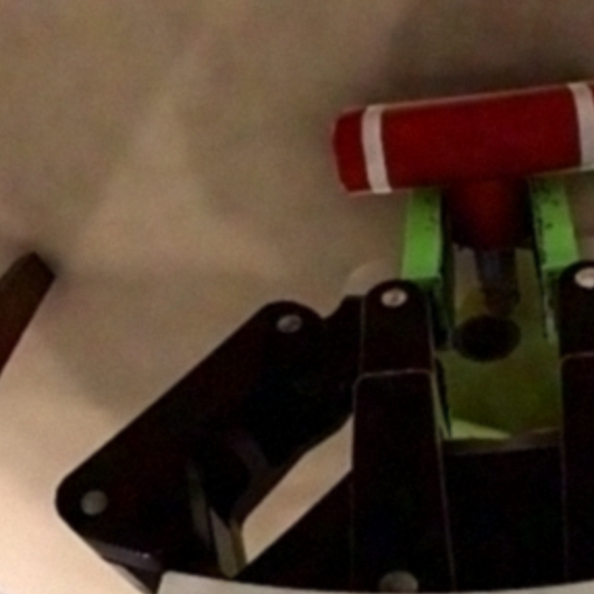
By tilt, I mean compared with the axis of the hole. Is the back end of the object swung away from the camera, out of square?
Yes
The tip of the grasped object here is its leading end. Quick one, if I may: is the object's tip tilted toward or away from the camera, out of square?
Toward
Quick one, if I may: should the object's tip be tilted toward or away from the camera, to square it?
Away
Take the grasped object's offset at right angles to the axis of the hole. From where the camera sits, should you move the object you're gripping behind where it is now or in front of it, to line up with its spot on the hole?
In front
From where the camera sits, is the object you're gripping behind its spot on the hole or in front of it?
Behind
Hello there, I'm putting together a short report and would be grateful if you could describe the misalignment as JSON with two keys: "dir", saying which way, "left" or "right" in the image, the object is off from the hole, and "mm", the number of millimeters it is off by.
{"dir": "right", "mm": 4.5}
